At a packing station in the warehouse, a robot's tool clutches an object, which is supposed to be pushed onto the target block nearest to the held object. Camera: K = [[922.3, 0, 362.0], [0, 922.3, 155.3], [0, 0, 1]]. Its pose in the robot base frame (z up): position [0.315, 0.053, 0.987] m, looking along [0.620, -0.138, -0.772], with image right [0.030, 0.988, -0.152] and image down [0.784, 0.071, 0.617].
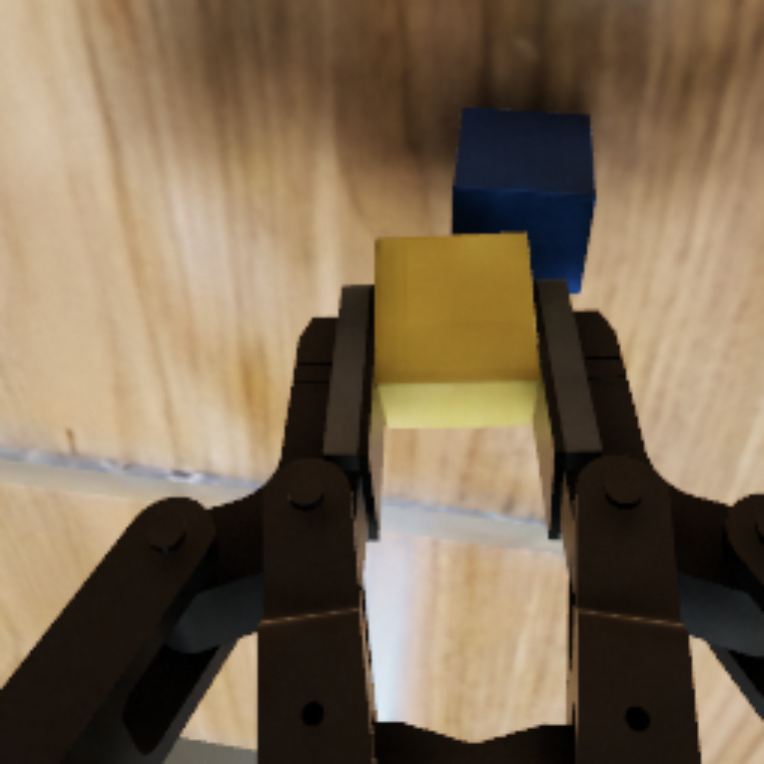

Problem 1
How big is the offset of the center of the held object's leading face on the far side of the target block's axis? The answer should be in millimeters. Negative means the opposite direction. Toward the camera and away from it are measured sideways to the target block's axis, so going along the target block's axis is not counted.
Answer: 0.7
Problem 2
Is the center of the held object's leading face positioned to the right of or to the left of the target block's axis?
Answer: left
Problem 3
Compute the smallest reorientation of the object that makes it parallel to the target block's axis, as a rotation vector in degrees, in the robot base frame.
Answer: [7, -20, 0]
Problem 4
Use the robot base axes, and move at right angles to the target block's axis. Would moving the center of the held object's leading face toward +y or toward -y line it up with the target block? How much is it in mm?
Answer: +y, 11.9 mm
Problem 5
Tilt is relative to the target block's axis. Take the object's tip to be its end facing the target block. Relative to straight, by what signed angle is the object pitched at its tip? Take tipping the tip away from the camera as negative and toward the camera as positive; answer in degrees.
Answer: +20°
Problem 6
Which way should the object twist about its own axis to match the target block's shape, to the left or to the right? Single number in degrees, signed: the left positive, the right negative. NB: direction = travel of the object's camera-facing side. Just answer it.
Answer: -2
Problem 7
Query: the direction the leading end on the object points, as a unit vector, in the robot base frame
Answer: [-0.34, -0.12, -0.93]
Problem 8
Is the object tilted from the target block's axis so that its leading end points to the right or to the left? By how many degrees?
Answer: left, 7°
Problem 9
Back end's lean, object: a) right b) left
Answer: a
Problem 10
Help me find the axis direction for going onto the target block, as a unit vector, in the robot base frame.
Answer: [0.00, 0.00, -1.00]
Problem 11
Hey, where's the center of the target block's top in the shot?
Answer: (518, 243)
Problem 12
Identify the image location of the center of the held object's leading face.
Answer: (451, 266)
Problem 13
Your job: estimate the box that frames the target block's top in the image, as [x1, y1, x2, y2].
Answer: [447, 185, 598, 297]
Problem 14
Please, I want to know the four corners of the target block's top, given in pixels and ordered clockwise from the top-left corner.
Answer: (451, 185), (598, 196), (581, 297), (447, 285)
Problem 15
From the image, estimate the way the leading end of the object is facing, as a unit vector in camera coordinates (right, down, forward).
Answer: [0.01, -0.85, 0.53]
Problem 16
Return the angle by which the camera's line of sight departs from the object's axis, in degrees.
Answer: 65°
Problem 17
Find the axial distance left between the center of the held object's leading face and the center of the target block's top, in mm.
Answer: 6.7 mm
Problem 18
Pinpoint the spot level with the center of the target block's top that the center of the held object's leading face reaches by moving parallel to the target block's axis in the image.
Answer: (454, 240)
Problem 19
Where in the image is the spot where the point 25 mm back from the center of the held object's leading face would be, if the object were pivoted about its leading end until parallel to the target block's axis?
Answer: (439, 376)
